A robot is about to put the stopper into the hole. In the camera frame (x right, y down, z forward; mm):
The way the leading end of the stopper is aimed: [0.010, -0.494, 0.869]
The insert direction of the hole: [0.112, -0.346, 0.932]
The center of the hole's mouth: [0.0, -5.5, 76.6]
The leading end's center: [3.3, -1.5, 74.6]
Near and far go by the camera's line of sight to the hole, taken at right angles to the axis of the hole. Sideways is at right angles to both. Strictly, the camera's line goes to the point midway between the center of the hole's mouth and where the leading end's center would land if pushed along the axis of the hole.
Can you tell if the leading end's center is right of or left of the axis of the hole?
Right
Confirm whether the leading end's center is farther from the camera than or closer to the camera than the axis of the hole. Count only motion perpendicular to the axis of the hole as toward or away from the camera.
Farther
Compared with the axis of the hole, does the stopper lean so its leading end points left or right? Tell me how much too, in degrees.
8 deg left
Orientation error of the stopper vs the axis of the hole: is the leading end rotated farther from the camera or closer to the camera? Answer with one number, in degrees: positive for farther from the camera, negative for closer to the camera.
-7
